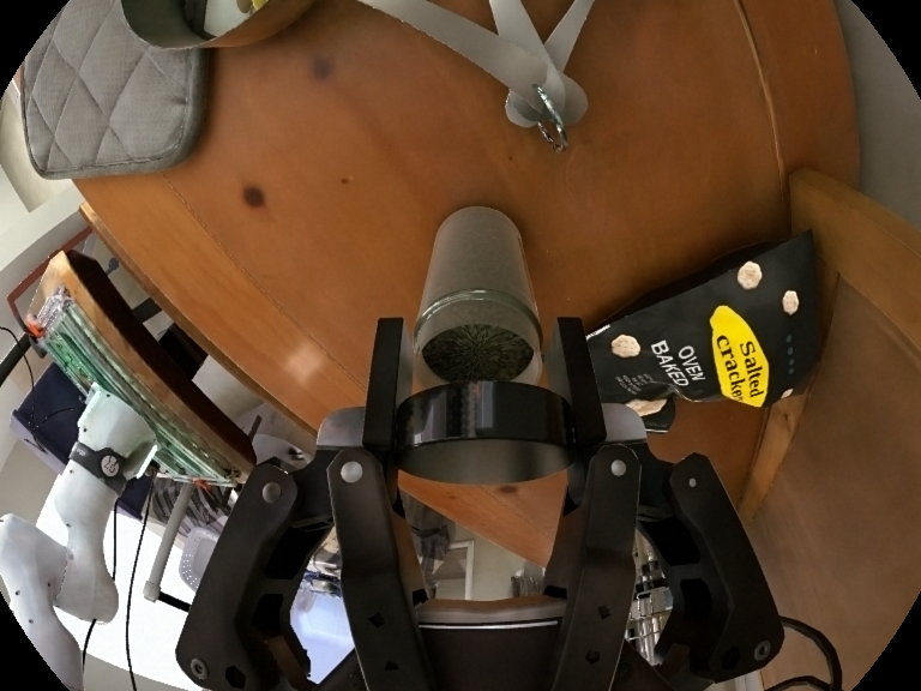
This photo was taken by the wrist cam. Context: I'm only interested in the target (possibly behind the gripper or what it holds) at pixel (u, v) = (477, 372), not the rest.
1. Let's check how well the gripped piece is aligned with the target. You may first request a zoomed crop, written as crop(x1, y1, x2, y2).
crop(290, 240, 600, 550)
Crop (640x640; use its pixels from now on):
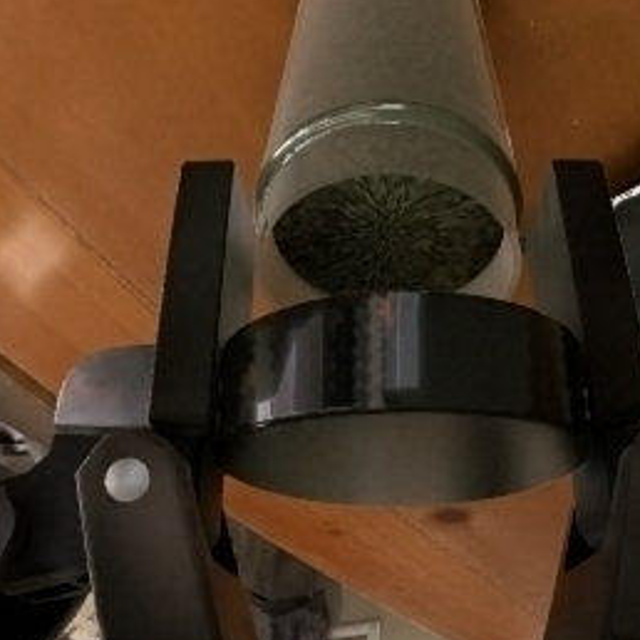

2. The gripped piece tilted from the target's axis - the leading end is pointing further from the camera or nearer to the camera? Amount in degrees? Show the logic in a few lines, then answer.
Leading end at [400, 373]
10 mm back along its center line: [401, 451]
If it were straight, that would be at [401, 443]
The difference has a component of 10.8 px further from the camera
At about 4.32 px/mm, that's 10.8 / 4.32 = 2.5 mm
Its tail end leans asin(2.5 / 10) = 14° that way, so its leading end points nearer to the camera
Answer: 14° nearer

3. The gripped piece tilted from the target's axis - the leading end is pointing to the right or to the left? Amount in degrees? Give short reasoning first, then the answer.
Leading end at [400, 373]
10 mm back along its center line: [401, 451]
If it were straight, that would be at [401, 443]
The difference has a component of 1.0 px to the right
At about 8.6 px/mm, that's 1.0 / 8.6 = 0.1 mm
Its tail end leans asin(0.1 / 10) = 1° that way, so its leading end points to the left
Answer: 1° left

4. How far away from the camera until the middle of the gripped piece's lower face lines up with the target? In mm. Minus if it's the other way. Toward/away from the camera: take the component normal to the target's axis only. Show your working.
Leading end at [400, 373], target at [387, 273]
Gap along the axis ≈ 22.5 mm
Pushed straight on, it lands at [400, 247]
Its miss has a component of 26.0 px nearer to the camera
Scale that way ≈ 4.83 px/mm
Offset = 26.0 / 4.83 = 5.4 mm
Answer: 5.4

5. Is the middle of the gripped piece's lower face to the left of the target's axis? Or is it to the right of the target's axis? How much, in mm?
1.9 mm right

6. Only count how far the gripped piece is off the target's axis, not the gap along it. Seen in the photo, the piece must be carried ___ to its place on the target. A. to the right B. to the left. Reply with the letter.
B

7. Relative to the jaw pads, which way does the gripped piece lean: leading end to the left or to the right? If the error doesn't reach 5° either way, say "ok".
ok
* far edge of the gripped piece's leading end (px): [398, 428]
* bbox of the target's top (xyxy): [254, 168, 521, 355]
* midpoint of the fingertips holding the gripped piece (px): [392, 193]
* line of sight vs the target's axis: 46°
